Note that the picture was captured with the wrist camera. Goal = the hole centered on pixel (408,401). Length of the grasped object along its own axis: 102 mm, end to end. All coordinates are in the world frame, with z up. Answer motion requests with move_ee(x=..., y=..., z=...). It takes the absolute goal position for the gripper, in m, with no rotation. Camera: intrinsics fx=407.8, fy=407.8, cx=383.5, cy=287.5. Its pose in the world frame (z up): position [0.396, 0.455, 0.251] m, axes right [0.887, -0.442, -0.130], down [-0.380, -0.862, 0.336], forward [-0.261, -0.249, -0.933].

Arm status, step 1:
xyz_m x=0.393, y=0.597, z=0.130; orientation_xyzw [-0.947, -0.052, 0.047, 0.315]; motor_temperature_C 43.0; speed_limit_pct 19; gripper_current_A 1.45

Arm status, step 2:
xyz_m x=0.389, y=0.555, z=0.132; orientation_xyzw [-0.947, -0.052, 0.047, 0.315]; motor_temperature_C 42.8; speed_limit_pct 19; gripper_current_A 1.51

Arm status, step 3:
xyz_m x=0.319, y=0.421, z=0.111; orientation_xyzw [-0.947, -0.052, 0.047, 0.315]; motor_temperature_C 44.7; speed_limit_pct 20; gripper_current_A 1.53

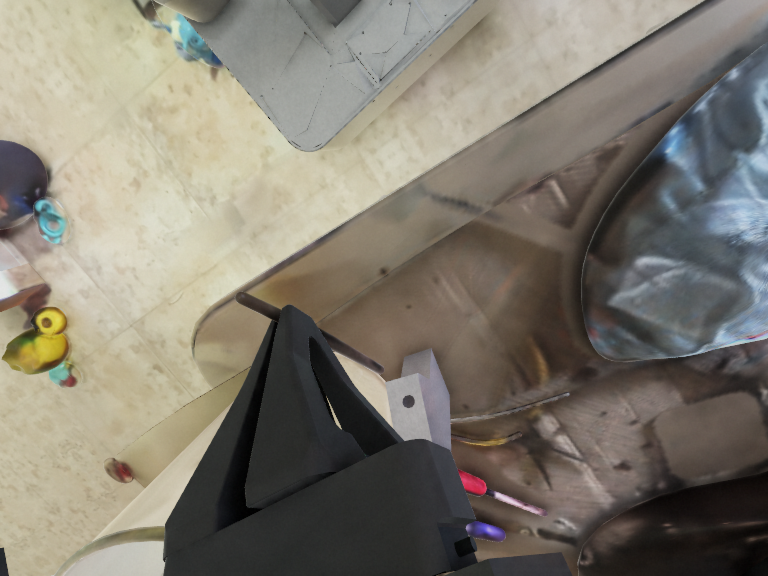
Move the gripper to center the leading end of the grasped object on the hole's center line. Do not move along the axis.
move_ee(x=0.324, y=0.410, z=0.122)

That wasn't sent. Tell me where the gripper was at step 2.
x=0.389, y=0.555, z=0.132

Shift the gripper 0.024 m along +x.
move_ee(x=0.343, y=0.421, z=0.111)
